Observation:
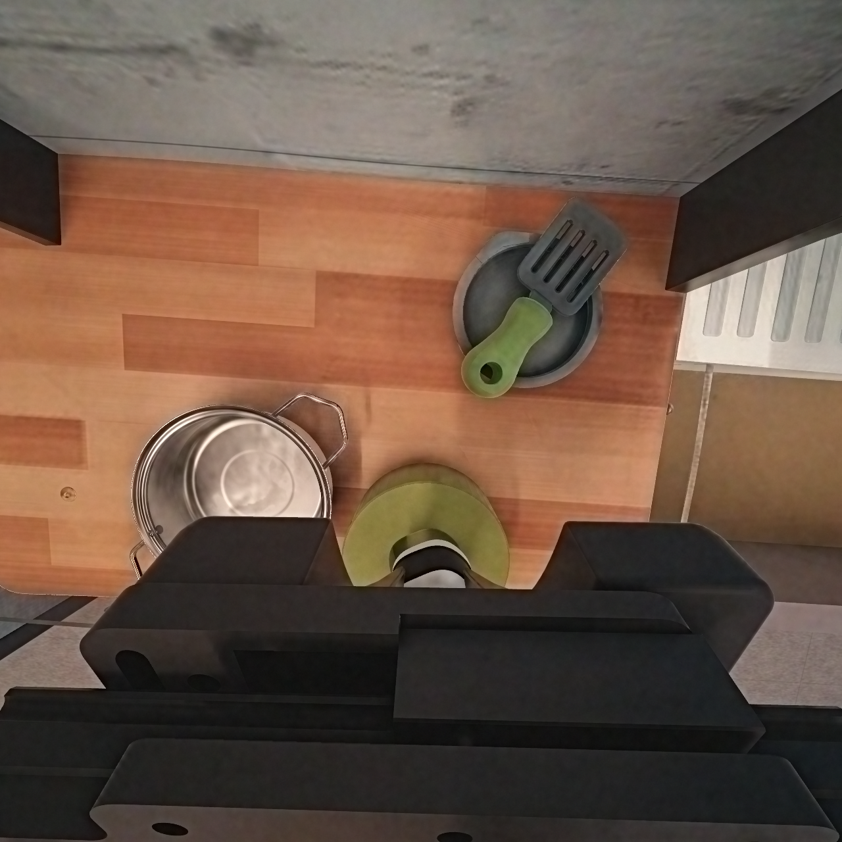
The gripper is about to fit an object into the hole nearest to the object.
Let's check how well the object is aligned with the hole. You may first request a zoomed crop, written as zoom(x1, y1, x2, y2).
zoom(350, 500, 490, 640)
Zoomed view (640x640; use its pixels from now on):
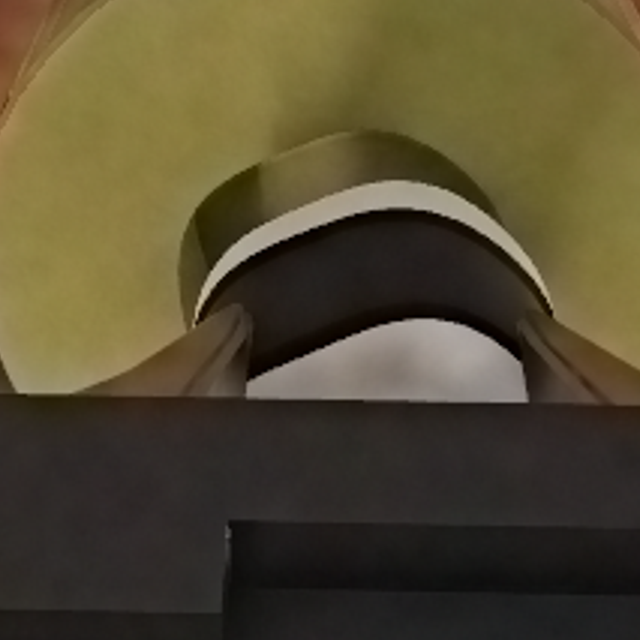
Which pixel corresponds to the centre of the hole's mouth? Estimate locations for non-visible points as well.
(345, 288)
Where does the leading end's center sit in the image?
(373, 337)
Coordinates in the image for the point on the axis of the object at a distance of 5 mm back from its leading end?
(374, 366)
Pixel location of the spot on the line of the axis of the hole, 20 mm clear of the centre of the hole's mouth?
(348, 399)
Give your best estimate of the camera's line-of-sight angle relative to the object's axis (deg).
31°
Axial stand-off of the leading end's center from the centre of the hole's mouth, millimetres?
14.2 mm
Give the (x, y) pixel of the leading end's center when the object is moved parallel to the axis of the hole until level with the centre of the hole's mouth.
(368, 264)
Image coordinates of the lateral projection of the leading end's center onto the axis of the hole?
(347, 364)
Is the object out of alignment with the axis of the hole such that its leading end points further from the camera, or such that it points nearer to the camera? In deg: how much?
0°
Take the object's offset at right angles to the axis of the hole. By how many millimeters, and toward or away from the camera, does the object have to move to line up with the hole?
2.7 mm away from the camera.
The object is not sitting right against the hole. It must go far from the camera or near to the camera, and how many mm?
Far from the camera, by 2.7 mm.
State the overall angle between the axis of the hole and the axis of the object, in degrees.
0°
